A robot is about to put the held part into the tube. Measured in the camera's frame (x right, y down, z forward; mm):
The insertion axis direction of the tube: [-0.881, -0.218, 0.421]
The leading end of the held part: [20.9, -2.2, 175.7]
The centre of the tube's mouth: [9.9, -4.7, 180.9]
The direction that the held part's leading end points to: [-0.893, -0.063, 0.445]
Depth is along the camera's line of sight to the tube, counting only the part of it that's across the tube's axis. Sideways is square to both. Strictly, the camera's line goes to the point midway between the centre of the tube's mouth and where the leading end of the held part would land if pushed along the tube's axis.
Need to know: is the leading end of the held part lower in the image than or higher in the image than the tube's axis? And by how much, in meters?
0.0002 m higher

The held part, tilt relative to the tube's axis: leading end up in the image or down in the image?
Down

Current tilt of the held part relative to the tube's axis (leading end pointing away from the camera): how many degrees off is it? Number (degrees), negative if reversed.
1
